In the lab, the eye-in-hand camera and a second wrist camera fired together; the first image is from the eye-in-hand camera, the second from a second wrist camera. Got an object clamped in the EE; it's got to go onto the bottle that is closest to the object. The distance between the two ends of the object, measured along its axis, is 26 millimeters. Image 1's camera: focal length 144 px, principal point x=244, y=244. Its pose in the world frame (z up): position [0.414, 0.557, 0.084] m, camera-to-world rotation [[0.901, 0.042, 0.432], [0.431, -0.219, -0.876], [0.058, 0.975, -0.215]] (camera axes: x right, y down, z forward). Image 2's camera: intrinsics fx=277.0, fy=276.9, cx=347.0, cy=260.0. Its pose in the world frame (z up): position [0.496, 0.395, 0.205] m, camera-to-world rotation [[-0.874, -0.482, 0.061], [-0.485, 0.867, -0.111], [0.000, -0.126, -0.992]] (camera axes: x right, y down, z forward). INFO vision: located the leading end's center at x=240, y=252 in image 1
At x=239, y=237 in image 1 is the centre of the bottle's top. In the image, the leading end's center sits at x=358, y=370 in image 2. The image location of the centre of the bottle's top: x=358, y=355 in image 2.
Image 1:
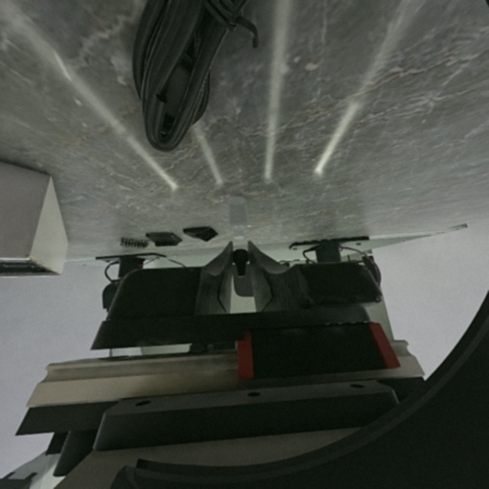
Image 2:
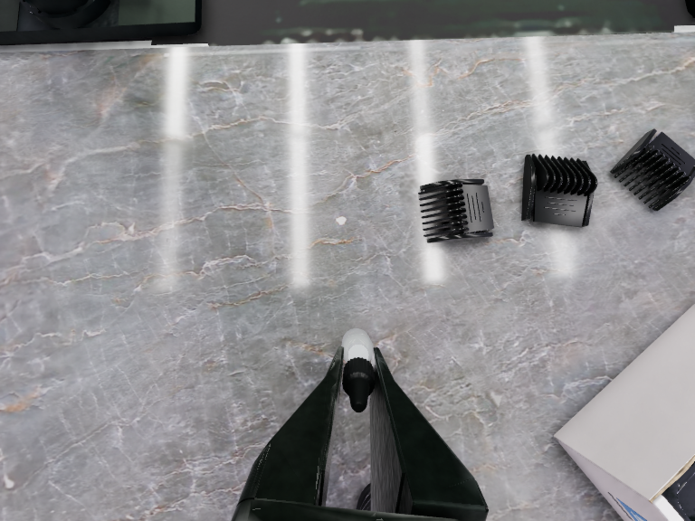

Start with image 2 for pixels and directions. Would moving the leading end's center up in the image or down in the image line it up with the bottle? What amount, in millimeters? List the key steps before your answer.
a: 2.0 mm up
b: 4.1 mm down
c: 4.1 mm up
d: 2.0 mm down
Leading end at x=358, y=370, bottle at x=358, y=355
Gap along the axis ≈ 16.4 mm
Pushed straight on, it lands at x=357, y=362
Its miss has a component of 7.6 px down in the image
Scale that way ≈ 1.85 px/mm
Offset = 7.6 / 1.85 = 4.1 mm
=> c
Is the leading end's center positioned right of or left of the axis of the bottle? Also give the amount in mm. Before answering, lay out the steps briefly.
Leading end at x=358, y=370, bottle at x=358, y=355
Gap along the axis ≈ 16.4 mm
Pushed straight on, it lands at x=357, y=362
Its miss has a component of 1.0 px left
Scale that way ≈ 1.79 px/mm
Offset = 1.0 / 1.79 = 0.6 mm
=> left, 0.6 mm
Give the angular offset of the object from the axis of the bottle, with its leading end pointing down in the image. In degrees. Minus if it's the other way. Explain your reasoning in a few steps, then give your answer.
Leading end at x=358, y=370
20 mm back along its center line: x=358, y=398
If it were straight, that would be at x=360, y=383
The difference has a component of 16.6 px down in the image
At about 2.45 px/mm, that's 16.6 / 2.45 = 6.8 mm
Its rear end leans asin(6.8 / 20) = 20° that way, so its leading end points up in the image
=> -20
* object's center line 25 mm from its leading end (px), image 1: x=241, y=276
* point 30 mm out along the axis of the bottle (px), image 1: x=240, y=266
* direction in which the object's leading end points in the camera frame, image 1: [-0.07, -0.84, 0.54]
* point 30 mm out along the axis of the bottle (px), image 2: x=360, y=369
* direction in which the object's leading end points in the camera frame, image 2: [0.03, -0.22, 0.98]
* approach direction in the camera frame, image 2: [0.00, 0.13, 0.99]
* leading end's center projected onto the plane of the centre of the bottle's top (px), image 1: x=239, y=236
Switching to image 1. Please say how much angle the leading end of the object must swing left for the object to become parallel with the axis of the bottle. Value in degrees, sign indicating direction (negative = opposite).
0
